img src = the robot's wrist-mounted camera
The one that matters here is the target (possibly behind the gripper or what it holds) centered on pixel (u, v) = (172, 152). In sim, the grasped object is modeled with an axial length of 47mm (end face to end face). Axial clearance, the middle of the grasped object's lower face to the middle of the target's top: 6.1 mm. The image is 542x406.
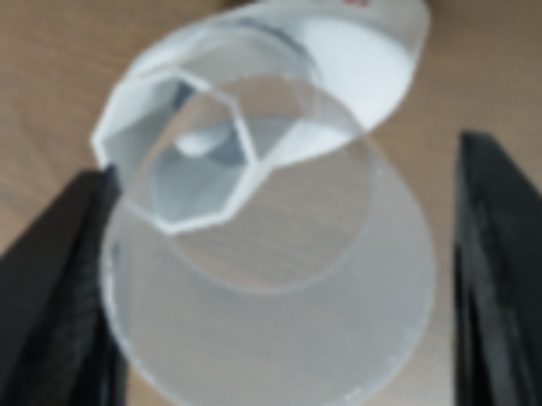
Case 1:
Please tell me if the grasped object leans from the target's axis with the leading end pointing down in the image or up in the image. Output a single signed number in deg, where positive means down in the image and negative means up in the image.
+6

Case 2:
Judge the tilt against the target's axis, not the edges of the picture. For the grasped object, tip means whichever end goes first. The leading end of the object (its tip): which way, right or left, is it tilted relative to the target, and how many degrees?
Left, 14°

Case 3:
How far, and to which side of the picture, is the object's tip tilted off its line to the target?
14° to the left

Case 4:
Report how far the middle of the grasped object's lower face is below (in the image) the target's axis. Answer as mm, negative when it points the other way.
+2.3

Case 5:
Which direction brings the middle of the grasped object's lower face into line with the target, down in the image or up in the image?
Up
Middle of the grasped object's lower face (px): (264, 186)
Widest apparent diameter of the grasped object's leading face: 230 px
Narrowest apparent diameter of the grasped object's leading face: 220 px
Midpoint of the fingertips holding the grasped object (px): (277, 219)
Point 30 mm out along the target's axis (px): (88, 213)
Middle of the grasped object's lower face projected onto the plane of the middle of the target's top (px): (274, 174)
